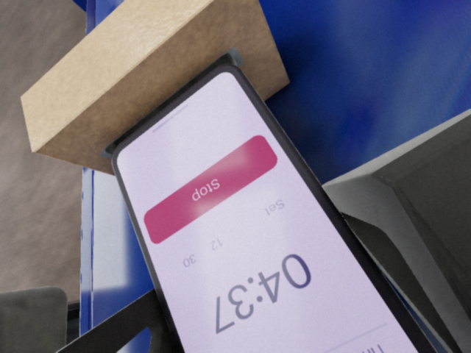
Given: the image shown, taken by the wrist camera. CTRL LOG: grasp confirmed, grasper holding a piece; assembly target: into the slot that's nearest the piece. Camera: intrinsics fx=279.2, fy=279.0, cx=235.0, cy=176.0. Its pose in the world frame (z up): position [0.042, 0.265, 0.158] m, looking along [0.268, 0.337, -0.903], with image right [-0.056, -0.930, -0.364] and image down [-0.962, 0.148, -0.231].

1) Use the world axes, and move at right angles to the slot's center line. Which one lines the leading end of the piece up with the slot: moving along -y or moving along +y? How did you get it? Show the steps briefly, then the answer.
Move right ≈ 0.1 mm, along [0.40, -0.86, -0.32]
Move to the far side ≈ 6.3 mm, along [-0.14, 0.29, -0.95]
y: 0.1 × -0.86 + 6.3 × 0.29 = 1.7 mm
Answer: +y
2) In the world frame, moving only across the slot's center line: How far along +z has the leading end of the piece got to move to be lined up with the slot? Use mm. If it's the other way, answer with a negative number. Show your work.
Move right ≈ 0.1 mm, along [0.40, -0.86, -0.32]
Move to the far side ≈ 6.3 mm, along [-0.14, 0.29, -0.95]
z: 0.1 × -0.32 + 6.3 × -0.95 = -6.0 mm
Answer: -6.0
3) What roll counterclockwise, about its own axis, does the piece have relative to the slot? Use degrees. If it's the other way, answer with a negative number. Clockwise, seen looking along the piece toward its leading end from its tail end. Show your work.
Across its leading end, its midline runs from (118, 149) to (225, 65)
Matched to the slot, that would run from (118, 149) to (225, 65)
So it's rolled about 0°
Answer: 0
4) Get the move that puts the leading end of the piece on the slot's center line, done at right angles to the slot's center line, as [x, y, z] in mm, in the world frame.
[-0.8, 1.7, -5.9]
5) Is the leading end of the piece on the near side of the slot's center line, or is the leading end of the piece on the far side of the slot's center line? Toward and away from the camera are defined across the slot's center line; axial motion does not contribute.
near side
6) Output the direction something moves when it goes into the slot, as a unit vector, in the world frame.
[0.91, 0.42, 0.00]
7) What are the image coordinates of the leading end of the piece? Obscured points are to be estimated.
(169, 109)
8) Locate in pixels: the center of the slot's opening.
(169, 109)
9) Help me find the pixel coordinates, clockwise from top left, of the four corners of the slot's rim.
(102, 150), (228, 50), (238, 66), (120, 157)
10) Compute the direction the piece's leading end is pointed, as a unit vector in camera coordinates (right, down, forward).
[-0.45, -0.81, 0.39]
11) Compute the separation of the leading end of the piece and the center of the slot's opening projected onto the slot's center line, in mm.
5.6 mm
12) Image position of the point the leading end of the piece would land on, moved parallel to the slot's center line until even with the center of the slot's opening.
(165, 101)
